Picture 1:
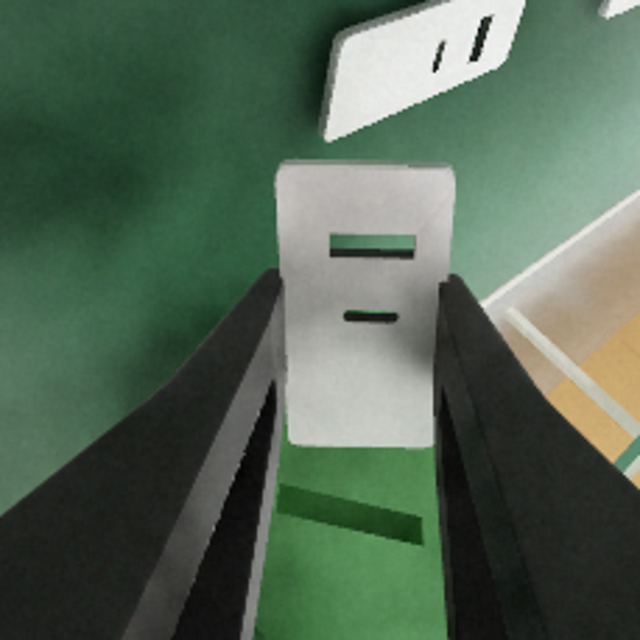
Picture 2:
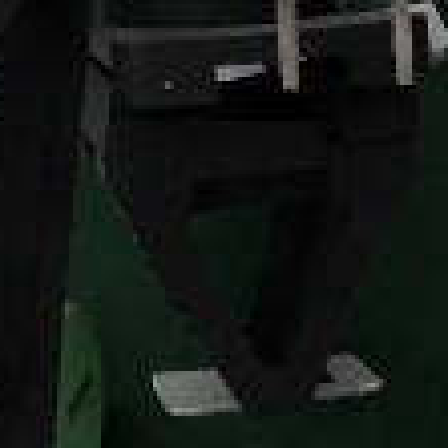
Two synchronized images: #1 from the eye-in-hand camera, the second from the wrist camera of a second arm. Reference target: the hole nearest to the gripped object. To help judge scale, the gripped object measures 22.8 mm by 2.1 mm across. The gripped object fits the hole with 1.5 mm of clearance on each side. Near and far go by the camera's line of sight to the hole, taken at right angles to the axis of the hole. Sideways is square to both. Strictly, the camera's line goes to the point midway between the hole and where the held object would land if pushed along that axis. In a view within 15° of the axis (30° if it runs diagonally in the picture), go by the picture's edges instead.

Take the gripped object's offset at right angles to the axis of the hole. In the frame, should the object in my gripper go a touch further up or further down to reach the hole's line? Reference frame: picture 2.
down

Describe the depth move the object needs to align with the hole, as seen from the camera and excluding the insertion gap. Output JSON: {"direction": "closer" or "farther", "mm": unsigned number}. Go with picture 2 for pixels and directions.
{"direction": "closer", "mm": 4.2}

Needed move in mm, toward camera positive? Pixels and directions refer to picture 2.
4.2 mm

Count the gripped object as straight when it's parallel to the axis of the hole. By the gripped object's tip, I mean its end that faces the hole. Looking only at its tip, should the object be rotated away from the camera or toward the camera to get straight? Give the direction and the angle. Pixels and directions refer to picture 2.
Away from the camera, 18°

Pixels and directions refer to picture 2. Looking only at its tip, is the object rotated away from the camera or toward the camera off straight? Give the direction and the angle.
Toward the camera, 18°

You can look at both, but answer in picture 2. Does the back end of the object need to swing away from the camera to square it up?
No

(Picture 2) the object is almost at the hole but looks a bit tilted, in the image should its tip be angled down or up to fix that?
its tip should be angled up.

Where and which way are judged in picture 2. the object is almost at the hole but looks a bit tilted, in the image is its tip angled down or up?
its tip is angled down.
